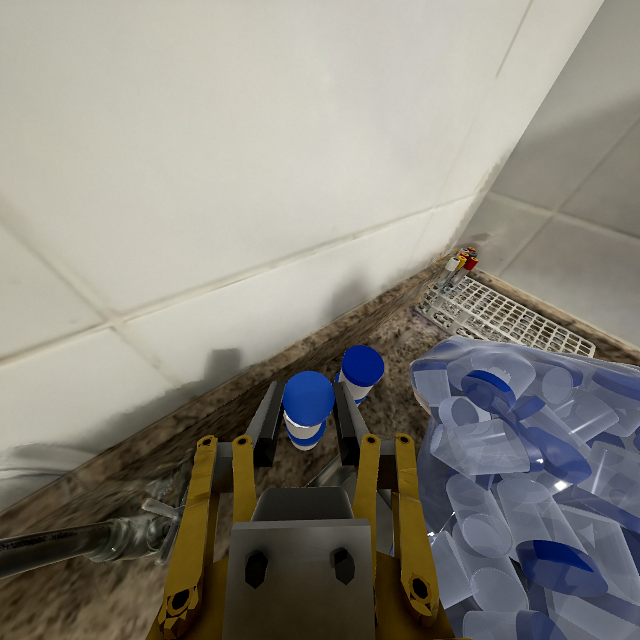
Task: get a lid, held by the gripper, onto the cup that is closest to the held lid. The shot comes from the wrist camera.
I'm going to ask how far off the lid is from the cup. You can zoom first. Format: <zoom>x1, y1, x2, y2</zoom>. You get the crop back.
<zoom>270, 330, 370, 430</zoom>
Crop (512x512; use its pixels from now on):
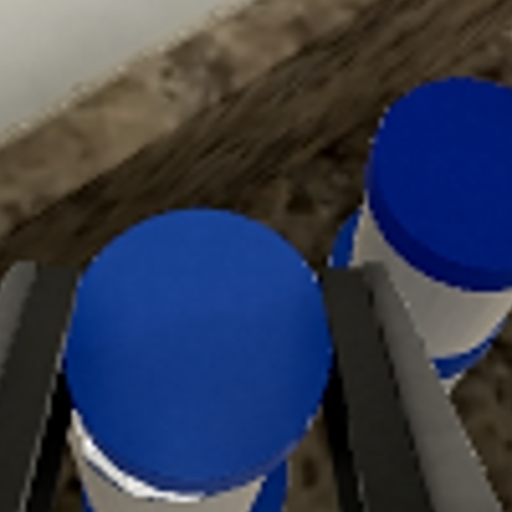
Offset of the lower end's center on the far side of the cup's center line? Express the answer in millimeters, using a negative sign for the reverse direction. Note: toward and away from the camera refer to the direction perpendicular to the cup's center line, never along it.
+0.6
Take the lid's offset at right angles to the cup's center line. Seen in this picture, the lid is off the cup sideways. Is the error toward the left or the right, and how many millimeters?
Toward the right, 3.4 mm
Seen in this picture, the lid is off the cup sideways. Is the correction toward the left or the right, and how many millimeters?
Toward the left, 3.4 mm
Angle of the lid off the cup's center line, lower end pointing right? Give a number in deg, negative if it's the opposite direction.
+1
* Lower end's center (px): (198, 352)
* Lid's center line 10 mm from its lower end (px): (198, 333)
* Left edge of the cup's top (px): (67, 367)
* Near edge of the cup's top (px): (168, 493)
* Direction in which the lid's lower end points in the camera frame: [-0.05, 0.61, 0.79]
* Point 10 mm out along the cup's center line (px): (178, 353)
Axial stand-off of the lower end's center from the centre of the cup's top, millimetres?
Can't tell exactly from this far: about 7 to 29 mm. A closer look would settle it.
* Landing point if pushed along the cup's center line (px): (196, 371)
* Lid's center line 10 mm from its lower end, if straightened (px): (200, 330)
